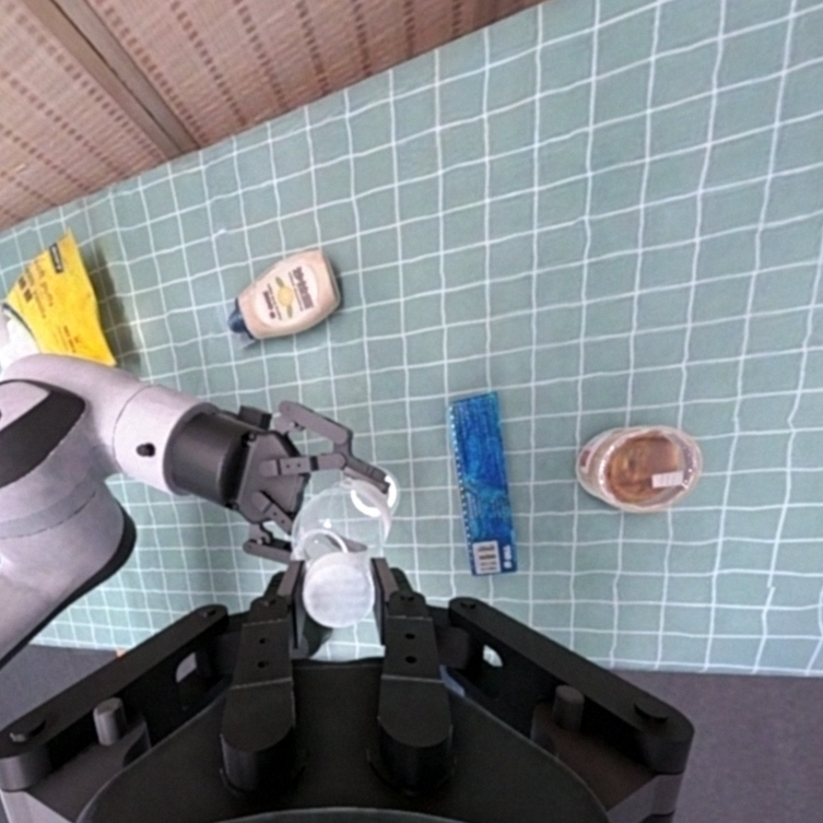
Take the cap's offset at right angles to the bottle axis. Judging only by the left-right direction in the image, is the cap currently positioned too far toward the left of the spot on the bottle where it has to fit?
No

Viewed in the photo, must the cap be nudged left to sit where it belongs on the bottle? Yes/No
Yes

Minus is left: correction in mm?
-18.2 mm

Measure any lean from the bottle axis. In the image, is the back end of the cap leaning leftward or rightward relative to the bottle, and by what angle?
Rightward, 15°

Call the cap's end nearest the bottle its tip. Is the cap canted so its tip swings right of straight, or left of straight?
Left

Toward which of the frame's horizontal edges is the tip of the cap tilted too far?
Toward the top edge

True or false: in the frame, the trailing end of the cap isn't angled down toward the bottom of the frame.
False

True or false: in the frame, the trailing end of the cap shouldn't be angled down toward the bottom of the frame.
True
